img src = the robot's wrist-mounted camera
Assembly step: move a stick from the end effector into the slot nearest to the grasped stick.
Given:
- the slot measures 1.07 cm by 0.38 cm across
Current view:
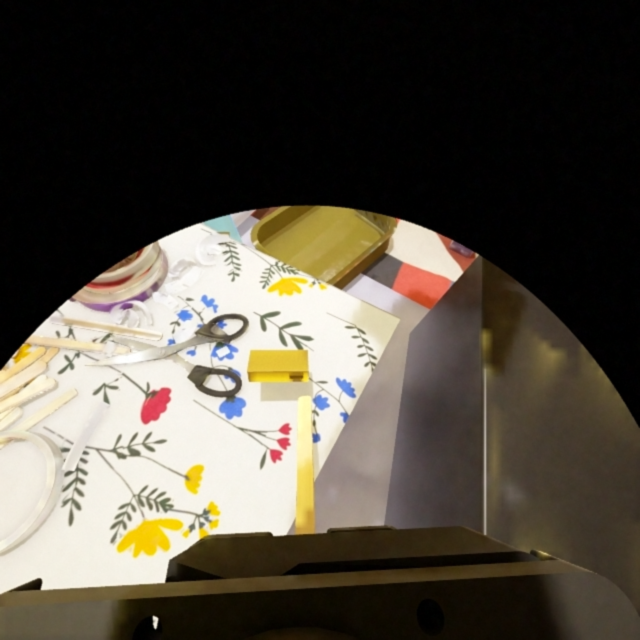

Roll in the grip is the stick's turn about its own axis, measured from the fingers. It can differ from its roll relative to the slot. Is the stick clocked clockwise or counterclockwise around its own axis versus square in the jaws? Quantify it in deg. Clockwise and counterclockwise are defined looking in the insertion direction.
Unclear from this view: probably between 0° and 32° counterclockwise. A closer look or another angle would help.
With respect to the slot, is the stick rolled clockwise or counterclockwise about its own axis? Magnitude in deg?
Unclear from this view: somewhere between 5° counterclockwise and 37° counterclockwise. A closer look or another angle would help.
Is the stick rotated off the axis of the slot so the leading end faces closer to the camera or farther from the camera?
Farther
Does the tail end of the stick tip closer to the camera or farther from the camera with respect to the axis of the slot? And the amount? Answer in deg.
Closer, 8°
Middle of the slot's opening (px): (296, 377)
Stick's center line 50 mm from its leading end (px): (305, 466)
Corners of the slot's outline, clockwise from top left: (289, 375), (303, 375), (303, 378), (289, 378)
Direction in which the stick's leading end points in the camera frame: [-0.05, -0.56, 0.83]
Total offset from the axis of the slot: 6.0 mm
